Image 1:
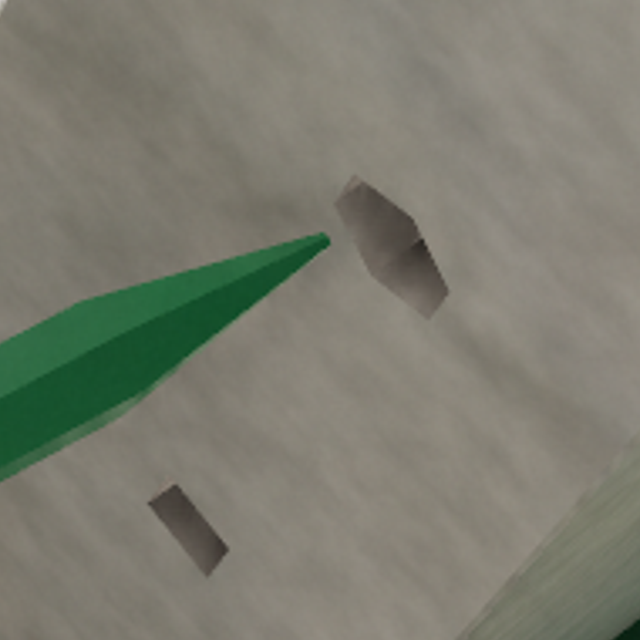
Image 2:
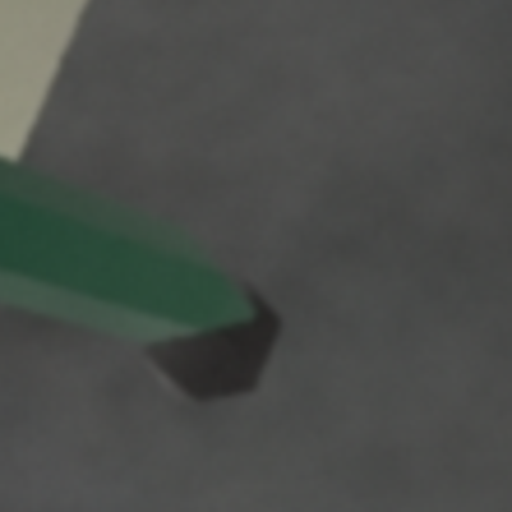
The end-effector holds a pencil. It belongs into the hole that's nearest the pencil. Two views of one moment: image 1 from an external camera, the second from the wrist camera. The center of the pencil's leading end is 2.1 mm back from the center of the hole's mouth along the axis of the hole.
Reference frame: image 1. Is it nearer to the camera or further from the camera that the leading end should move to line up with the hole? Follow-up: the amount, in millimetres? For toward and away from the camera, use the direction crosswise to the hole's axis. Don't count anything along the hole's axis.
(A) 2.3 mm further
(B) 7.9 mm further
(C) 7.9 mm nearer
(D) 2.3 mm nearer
D
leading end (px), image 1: (325,240)
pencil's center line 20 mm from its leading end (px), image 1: (59,381)
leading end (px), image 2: (248,313)
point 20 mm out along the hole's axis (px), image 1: (127,437)
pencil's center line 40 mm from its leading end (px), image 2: (35,242)
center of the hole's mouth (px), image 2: (208,336)
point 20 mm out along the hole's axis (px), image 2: (104,241)
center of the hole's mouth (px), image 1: (391,247)
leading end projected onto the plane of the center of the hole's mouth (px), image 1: (352,220)
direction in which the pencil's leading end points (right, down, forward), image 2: [0.35, 0.10, 0.93]
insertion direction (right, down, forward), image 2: [0.37, 0.29, 0.88]
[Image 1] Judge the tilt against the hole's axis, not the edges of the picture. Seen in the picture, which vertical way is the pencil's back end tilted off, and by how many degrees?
Up, 6°
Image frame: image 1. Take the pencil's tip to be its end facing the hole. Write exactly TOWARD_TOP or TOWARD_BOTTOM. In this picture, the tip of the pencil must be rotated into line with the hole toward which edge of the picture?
TOWARD_TOP
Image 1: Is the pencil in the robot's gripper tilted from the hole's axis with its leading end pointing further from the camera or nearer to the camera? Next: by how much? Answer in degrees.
further, 9°
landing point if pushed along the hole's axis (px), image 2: (258,322)
